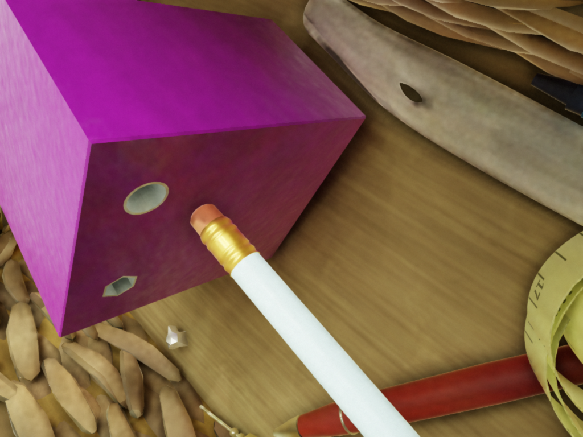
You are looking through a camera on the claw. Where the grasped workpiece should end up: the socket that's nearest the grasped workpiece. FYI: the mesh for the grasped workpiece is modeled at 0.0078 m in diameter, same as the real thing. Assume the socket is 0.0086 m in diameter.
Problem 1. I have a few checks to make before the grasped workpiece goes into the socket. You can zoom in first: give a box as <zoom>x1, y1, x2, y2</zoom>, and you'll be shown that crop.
<zoom>80, 140, 290, 350</zoom>
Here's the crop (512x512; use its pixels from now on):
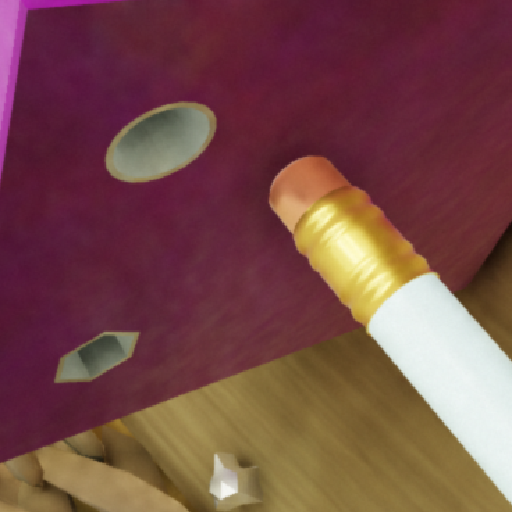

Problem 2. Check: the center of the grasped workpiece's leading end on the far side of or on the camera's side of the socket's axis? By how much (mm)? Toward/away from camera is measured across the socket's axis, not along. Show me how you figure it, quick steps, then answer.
Leading end at (294, 177), socket at (162, 143)
Gap along the axis ≈ 6.2 mm
Pushed straight in, it lands at (261, 128)
Its miss has a component of 38.0 px away from the camera
Scale that way ≈ 6.21 px/mm
Offset = 38.0 / 6.21 = 6.1 mm
=> 6.1 mm to the far side

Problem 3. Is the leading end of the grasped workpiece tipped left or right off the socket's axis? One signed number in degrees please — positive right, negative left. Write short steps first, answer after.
Leading end at (294, 177)
20 mm back along its center line: (432, 338)
If it were straight, that would be at (413, 352)
The difference has a component of 23.7 px right
At about 12.08 px/mm, that's 23.7 / 12.08 = 2.0 mm
Its back end leans asin(2.0 / 20) = 6° that way, so its leading end points left
=> -6
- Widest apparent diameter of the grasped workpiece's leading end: 74 px
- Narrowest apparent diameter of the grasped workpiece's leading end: 35 px
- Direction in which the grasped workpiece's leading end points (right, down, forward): [-0.65, -0.68, 0.33]
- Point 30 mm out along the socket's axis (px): (342, 430)
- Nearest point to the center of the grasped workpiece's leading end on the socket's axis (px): (195, 196)
